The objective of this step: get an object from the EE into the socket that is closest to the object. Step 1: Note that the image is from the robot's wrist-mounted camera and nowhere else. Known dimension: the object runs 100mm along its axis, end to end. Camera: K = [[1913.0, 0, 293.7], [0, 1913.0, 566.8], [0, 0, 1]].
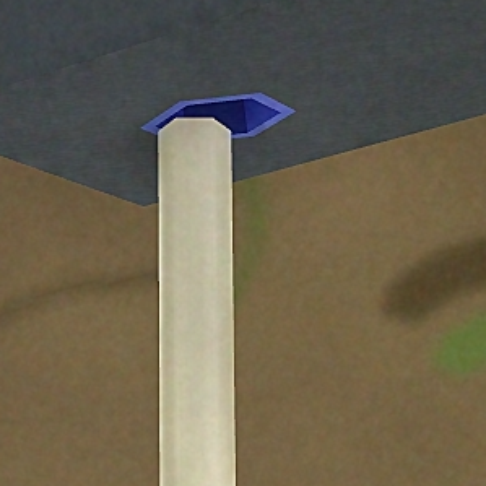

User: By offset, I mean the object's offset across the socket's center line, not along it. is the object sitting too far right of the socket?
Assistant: no
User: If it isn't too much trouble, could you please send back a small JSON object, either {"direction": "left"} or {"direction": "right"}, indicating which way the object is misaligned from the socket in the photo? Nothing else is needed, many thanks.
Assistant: {"direction": "left"}
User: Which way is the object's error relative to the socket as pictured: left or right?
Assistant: Left
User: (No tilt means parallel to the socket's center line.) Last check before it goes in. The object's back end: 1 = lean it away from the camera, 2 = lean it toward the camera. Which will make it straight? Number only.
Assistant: 1
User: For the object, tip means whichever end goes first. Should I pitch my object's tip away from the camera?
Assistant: No.
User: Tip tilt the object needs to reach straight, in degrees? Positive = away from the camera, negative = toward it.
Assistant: -5.8°
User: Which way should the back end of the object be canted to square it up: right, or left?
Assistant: It should be canted right.
